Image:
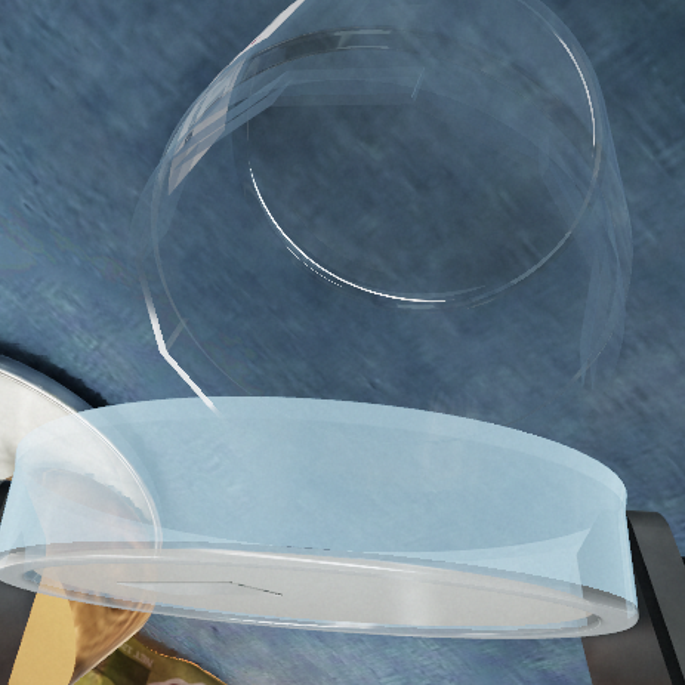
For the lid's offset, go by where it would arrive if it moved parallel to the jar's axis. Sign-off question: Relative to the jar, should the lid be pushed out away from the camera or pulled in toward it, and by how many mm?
In toward the camera, 14 mm
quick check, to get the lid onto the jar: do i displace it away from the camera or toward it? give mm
toward the camera, 14 mm
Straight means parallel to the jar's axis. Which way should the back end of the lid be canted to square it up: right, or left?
It should be canted left.
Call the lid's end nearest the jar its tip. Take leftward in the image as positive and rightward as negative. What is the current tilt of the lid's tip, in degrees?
14°
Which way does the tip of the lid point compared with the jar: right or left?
Left
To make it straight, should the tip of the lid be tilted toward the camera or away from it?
The tip should be tilted 24° away from the camera.
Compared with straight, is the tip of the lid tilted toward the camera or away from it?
The tip is tilted 24° toward the camera.
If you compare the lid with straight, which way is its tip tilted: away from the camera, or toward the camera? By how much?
Toward the camera, 24 degrees
